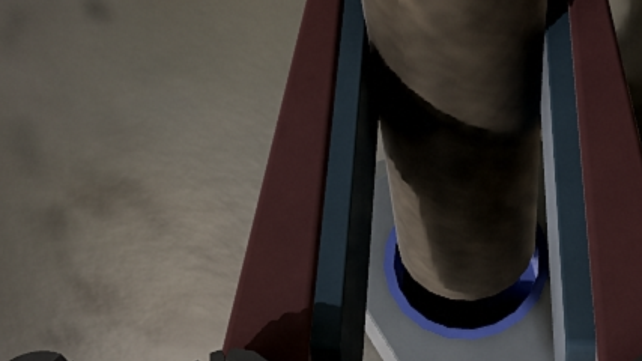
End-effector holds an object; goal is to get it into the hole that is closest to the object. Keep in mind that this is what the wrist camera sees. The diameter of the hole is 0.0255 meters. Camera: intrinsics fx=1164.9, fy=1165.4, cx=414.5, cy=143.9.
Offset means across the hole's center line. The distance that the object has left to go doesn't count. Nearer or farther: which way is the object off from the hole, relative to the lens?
Farther
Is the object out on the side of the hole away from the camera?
Yes
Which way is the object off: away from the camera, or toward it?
away
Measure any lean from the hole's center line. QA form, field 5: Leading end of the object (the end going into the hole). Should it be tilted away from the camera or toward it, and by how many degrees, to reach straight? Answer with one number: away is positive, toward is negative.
6°
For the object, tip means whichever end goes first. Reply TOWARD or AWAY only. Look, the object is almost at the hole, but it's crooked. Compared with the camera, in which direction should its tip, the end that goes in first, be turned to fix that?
AWAY
